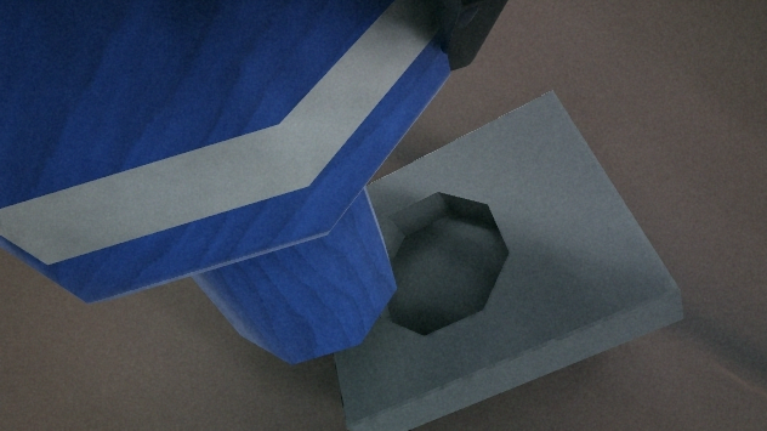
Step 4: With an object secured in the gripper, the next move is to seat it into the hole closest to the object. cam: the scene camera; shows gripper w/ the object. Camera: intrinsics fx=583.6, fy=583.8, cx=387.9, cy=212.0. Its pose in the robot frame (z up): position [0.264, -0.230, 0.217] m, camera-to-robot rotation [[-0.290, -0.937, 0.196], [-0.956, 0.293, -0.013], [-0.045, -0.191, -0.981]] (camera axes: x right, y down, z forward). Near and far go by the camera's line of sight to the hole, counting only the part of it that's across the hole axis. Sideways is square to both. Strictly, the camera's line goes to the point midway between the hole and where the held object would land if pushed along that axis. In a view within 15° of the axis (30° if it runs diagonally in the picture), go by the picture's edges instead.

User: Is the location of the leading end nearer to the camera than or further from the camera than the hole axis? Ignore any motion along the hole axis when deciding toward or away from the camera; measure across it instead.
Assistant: Further

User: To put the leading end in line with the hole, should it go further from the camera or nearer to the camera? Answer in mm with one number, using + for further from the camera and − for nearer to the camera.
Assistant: -5.6

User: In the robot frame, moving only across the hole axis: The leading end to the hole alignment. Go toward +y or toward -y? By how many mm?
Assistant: 21.4 mm -y

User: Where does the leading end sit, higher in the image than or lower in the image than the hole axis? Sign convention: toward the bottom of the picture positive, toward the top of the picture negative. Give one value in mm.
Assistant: 22.1

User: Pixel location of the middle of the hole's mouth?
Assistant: [431, 259]

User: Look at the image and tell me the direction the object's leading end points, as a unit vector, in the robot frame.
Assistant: [-0.49, -0.01, -0.87]

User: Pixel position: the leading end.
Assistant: [314, 285]

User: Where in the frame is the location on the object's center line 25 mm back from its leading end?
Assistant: [275, 214]

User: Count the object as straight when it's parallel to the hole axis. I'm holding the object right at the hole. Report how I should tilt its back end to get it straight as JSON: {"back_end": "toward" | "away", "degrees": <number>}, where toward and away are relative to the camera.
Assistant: {"back_end": "away", "degrees": 4}

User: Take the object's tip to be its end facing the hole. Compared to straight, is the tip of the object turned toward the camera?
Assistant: No

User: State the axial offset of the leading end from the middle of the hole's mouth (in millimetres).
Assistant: 18.4

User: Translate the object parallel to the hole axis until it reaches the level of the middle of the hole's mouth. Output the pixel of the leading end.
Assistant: [354, 315]

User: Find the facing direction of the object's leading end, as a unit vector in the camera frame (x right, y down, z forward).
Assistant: [0.19, 0.62, 0.76]

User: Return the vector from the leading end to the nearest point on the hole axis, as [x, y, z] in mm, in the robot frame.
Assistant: [7.1, -21.4, 3.4]
